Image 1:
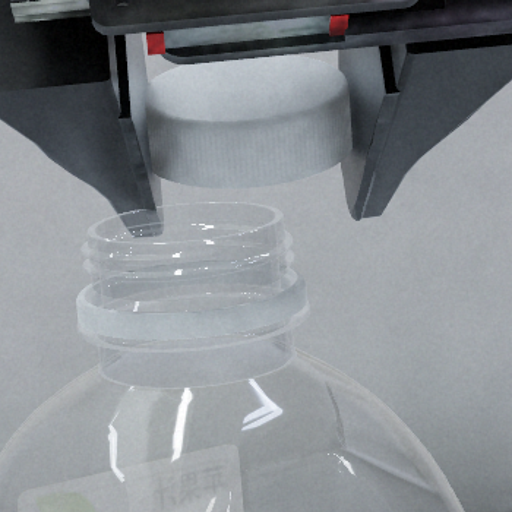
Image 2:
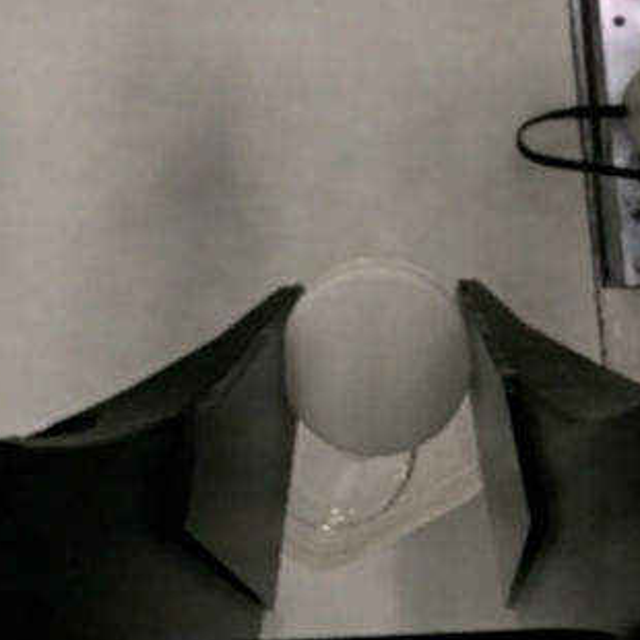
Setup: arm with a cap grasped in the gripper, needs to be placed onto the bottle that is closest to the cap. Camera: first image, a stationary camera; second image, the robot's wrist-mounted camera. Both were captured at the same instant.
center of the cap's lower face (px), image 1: (247, 149)
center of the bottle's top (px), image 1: (185, 221)
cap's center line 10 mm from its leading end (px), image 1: (243, 98)
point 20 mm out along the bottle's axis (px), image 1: (175, 109)
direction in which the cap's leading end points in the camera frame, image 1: [0.09, 0.91, 0.40]
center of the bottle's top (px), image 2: (327, 451)
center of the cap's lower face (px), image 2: (377, 347)
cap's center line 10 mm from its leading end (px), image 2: (375, 358)
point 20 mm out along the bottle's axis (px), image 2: (313, 472)
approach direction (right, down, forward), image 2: [0.02, 0.17, 0.98]
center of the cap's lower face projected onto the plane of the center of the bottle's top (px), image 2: (379, 345)
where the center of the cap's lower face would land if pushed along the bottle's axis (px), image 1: (251, 191)

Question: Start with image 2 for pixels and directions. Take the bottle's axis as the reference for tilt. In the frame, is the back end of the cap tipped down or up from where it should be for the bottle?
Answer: down

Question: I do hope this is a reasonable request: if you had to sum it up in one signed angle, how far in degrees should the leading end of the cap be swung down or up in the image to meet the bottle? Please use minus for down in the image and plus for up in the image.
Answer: -11°

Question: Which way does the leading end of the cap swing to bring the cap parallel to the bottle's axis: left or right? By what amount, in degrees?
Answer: 1 degree right

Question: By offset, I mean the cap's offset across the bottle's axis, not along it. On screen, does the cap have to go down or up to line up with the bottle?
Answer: Down
